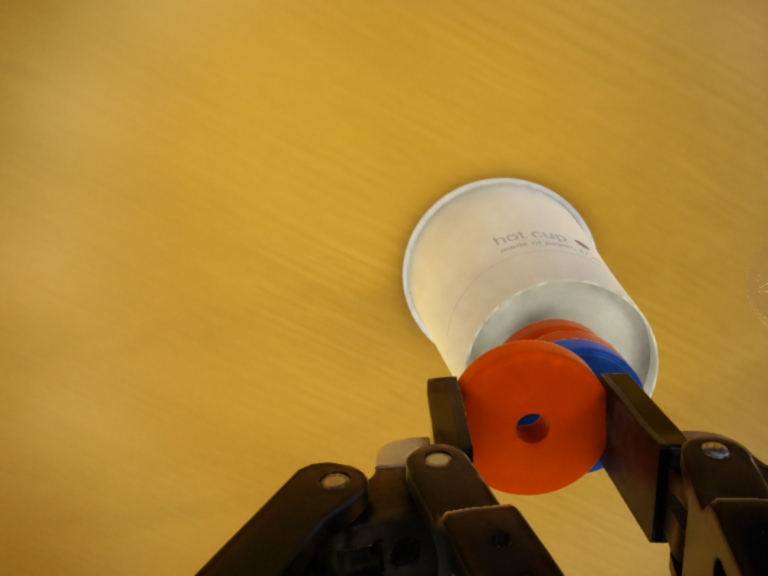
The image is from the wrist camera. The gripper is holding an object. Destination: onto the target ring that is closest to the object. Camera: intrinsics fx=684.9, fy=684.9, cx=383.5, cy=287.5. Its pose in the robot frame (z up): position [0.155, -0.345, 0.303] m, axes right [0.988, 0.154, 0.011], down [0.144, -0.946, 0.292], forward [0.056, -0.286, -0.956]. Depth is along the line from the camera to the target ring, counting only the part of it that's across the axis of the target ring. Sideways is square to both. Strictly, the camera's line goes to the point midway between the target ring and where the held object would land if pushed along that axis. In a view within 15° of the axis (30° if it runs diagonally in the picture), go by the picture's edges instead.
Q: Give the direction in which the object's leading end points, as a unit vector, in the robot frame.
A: [0.01, 0.01, -1.00]
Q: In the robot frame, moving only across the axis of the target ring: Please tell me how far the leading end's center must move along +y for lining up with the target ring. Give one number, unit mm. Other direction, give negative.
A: -5.3
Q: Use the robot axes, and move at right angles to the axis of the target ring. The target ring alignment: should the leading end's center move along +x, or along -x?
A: +x
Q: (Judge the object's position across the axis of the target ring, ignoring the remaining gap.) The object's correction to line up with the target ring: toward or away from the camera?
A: Away
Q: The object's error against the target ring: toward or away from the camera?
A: Toward
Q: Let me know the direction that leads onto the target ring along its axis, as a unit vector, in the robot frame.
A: [0.00, 0.00, -1.00]
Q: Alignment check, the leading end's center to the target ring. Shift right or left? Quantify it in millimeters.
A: Right, 11.2 mm
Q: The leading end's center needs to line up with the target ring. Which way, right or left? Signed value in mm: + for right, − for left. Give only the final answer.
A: 11.2
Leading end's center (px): (524, 409)
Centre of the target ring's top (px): (578, 415)
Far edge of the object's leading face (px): (555, 467)
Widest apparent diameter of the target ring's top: 141 px
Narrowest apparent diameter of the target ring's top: 123 px
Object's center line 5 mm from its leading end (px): (528, 418)
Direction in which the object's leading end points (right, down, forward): [0.00, -0.30, 0.96]
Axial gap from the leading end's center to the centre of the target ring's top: 11.7 mm
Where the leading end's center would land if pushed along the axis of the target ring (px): (514, 388)
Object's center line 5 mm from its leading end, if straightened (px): (528, 418)
